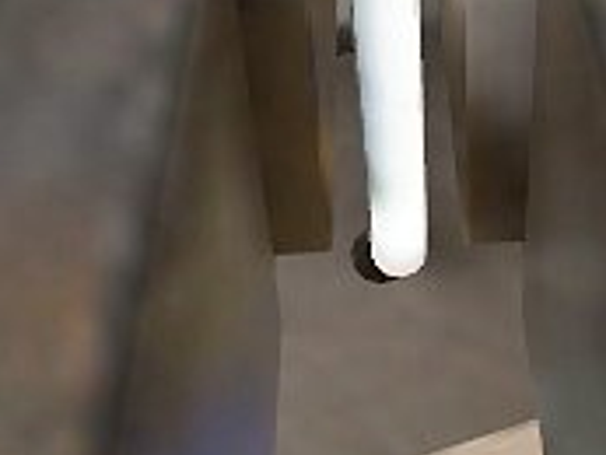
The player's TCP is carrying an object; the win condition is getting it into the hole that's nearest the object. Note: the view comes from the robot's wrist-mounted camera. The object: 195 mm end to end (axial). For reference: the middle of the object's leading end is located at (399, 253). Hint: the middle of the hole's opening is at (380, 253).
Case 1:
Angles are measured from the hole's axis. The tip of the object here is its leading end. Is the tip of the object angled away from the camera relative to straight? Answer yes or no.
no

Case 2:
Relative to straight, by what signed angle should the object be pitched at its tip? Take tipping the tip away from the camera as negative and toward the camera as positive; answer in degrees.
-4°

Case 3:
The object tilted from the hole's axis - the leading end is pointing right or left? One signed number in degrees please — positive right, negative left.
1

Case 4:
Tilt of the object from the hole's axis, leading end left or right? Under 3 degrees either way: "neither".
neither

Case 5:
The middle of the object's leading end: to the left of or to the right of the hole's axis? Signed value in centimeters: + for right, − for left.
0.27

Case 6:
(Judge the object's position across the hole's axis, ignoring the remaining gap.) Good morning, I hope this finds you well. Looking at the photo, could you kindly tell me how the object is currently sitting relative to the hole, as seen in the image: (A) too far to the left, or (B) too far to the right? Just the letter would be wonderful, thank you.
B
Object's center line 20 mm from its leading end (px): (394, 171)
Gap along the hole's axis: 0.10 cm
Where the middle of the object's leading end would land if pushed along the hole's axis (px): (399, 256)
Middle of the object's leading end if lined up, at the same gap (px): (380, 250)
